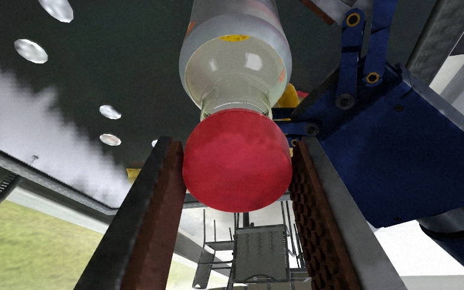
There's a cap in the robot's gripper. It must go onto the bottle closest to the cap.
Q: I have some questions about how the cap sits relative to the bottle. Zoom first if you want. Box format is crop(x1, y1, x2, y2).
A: crop(140, 90, 290, 240)
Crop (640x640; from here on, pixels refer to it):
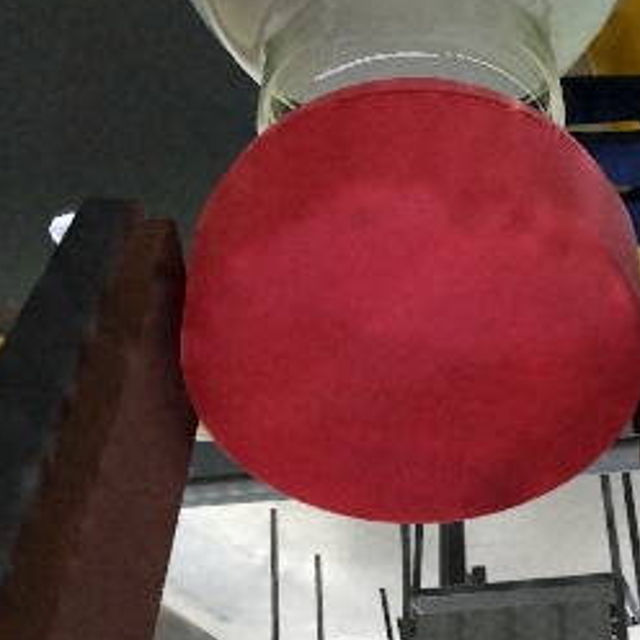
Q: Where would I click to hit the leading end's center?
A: [412, 250]
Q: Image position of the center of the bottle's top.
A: [410, 159]
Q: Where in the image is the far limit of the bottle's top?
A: [412, 245]
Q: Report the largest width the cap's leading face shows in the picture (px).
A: 398
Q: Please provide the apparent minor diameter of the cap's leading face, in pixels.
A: 319
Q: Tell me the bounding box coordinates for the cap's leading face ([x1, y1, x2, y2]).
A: [214, 69, 612, 389]
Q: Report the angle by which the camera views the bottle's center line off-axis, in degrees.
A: 49
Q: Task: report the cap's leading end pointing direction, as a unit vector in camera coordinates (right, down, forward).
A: [0.01, -0.59, 0.81]
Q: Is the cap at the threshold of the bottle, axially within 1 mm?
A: no
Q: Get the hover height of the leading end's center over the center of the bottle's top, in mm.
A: 11.0
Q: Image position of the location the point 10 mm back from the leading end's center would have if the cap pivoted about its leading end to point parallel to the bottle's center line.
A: [414, 343]
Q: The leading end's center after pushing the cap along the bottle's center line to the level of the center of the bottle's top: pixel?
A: [411, 161]
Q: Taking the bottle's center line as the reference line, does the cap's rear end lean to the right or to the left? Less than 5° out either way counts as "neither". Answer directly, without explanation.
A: neither
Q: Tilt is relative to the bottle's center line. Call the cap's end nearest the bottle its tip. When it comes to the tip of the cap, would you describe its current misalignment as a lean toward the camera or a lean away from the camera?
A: Away
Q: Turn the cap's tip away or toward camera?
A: toward
